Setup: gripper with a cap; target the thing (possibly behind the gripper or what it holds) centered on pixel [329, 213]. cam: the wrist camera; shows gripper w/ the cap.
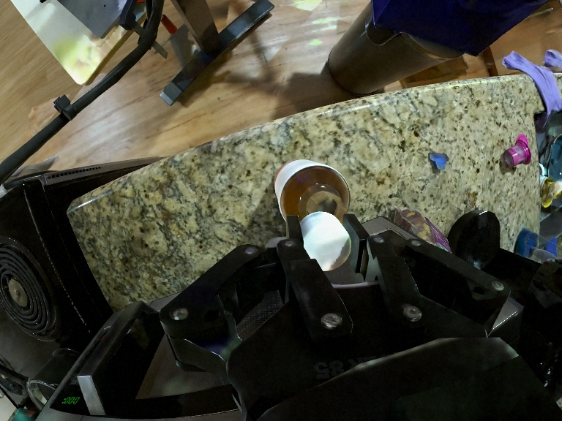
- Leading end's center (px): (319, 233)
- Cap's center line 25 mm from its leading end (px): (326, 251)
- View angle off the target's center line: 20 deg
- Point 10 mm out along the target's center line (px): (333, 216)
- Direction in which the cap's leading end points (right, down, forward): [-0.02, -0.31, 0.95]
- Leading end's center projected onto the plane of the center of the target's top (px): (315, 227)
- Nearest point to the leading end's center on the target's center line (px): (335, 218)
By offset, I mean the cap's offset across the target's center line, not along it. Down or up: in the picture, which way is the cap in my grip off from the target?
down
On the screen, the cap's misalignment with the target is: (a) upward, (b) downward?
(b) downward
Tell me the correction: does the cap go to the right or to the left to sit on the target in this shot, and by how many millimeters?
To the right, 10.1 millimeters
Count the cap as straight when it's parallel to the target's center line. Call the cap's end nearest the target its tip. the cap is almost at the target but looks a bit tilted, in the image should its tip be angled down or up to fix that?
its tip should be angled down.
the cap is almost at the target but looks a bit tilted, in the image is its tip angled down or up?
its tip is angled up.
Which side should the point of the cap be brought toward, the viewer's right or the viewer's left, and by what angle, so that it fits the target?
The viewer's left, 2°
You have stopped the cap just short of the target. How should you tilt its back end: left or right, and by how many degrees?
Right, 2°
